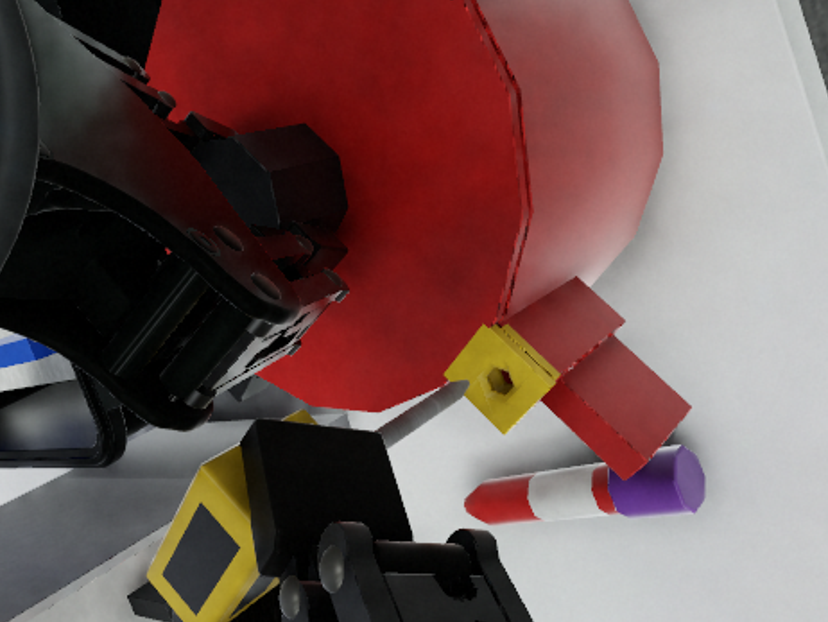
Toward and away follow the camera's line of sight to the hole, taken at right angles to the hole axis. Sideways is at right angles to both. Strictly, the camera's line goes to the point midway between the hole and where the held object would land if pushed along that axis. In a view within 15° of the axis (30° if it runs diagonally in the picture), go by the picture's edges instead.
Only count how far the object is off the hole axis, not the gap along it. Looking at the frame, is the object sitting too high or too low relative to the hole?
Too high
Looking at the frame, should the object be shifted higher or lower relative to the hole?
Lower
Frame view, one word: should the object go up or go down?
down
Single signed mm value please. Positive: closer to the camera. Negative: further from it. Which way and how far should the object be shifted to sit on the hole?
-4.6
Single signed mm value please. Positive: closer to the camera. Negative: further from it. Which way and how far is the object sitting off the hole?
4.6
